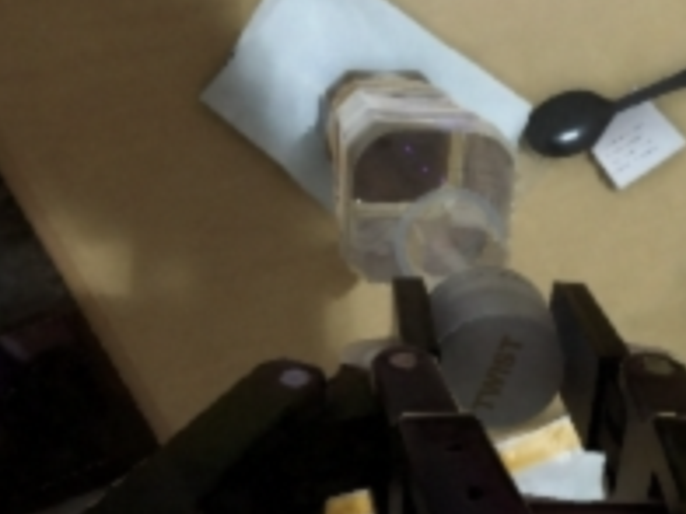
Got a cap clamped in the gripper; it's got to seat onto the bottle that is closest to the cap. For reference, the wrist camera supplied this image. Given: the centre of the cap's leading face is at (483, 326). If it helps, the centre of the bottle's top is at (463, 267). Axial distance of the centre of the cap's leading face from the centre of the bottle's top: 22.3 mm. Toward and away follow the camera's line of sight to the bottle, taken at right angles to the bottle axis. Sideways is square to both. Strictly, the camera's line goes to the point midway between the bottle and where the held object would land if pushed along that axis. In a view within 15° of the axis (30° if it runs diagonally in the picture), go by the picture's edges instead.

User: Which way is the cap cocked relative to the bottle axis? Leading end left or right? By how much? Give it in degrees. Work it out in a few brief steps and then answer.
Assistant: Leading end at (483, 326)
20 mm back along its center line: (497, 371)
If it were straight, that would be at (505, 368)
The difference has a component of 9.3 px left
At about 4.66 px/mm, that's 9.3 / 4.66 = 2.0 mm
Its back end leans asin(2.0 / 20) = 6° that way, so its leading end points right
Answer: Right, 6°

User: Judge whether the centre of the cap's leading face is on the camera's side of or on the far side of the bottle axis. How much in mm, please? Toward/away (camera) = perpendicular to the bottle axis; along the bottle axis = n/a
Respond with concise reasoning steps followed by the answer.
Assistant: Leading end at (483, 326), bottle at (463, 267)
Gap along the axis ≈ 22.3 mm
Pushed straight on, it lands at (463, 289)
Its miss has a component of 19.6 px away from the camera
Scale that way ≈ 3.36 px/mm
Offset = 19.6 / 3.36 = 5.8 mm
Answer: Far side, 5.8 mm

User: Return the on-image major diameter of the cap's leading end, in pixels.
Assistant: 134 px

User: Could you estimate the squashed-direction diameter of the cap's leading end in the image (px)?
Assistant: 115 px

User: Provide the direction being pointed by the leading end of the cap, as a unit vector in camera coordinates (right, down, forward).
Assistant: [-0.01, -0.36, 0.93]
